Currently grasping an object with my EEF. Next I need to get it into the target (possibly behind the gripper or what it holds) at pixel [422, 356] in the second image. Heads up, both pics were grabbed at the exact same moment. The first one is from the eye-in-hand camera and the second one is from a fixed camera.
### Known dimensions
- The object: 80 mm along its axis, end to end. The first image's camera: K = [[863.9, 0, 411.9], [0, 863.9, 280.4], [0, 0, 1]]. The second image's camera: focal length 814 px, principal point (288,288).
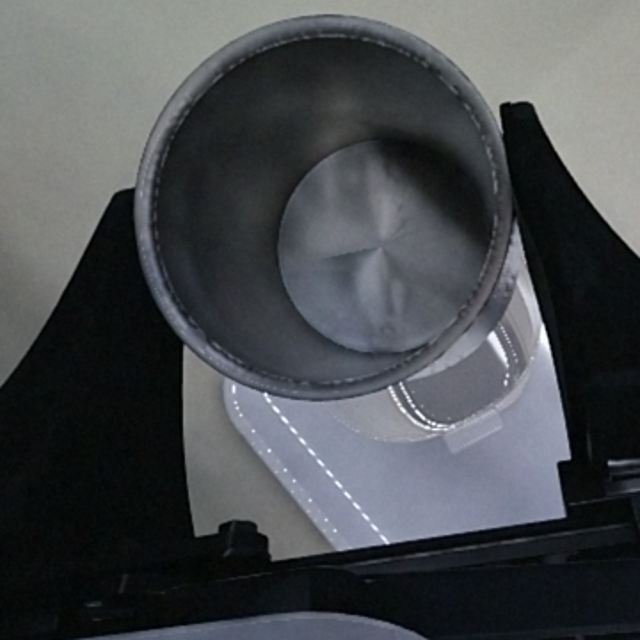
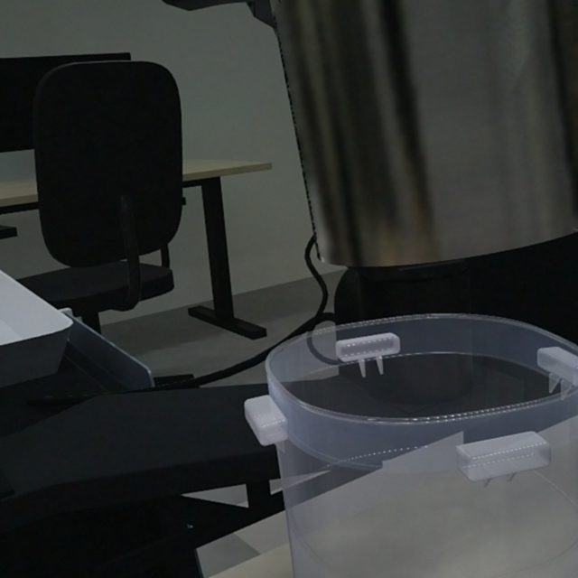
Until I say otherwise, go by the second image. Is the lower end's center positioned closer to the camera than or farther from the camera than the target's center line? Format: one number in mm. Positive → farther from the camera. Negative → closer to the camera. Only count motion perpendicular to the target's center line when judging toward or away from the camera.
-0.2
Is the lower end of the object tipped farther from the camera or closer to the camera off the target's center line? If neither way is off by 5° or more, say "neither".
neither
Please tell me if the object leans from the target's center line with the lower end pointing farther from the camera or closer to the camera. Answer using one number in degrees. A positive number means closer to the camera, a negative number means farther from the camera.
+1
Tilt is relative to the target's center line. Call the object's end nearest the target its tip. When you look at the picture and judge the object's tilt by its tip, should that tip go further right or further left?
The tip should go further left.
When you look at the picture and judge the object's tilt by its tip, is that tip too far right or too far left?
The tip is too far right.
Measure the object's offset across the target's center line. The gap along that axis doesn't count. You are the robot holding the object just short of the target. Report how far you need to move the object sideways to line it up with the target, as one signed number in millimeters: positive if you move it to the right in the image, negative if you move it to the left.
-9.8 mm
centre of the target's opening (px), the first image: (407,305)
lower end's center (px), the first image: (390,251)
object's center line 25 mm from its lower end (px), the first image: (373,240)
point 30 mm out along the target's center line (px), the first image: (392,288)
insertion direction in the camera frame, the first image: [0.13, 0.18, 0.97]
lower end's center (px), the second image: (458,230)
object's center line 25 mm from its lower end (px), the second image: (442,126)
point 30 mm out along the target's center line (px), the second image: (417,240)
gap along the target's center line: 32.0 mm
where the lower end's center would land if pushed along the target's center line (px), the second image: (462,356)
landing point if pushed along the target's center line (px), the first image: (407,273)
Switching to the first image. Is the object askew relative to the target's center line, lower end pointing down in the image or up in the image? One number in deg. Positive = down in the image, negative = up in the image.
-6
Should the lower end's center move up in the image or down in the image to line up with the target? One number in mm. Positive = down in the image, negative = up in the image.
+9.8
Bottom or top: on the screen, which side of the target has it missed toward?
top
